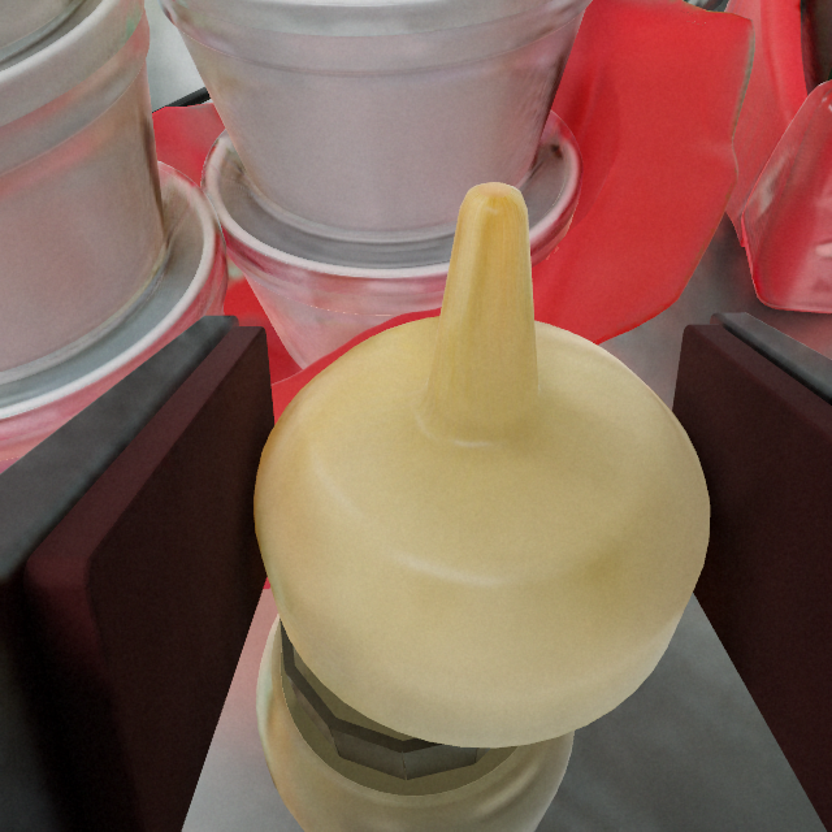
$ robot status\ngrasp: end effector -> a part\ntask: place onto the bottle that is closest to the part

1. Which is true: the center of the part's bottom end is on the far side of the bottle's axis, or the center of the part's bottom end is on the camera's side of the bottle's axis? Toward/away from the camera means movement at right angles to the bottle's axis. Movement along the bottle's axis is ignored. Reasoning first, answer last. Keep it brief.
Lower end at [473, 547], bottle at [411, 608]
Gap along the axis ≈ 24.0 mm
Pushed straight on, it lands at [466, 637]
Its miss has a component of 28.5 px towards the camera
Scale that way ≈ 7.1 px/mm
Offset = 28.5 / 7.1 = 4.0 mm
So: camera's side

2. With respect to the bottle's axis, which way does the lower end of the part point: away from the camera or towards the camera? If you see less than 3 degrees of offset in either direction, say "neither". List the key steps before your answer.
If it were straight, the part would be seen about 29° from end-on
It's seen about 34° from end-on
Its tail end leans 34 - 29 = 5° away from the camera, so its lower end points towards the camera
So: towards

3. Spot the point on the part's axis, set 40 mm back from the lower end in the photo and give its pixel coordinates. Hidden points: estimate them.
[493, 205]

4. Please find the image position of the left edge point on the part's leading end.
[275, 547]

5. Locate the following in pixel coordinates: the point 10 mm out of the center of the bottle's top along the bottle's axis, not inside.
[408, 574]

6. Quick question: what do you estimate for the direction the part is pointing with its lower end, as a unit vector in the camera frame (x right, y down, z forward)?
[0.02, 0.70, 0.71]

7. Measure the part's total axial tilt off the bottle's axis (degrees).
5 degrees
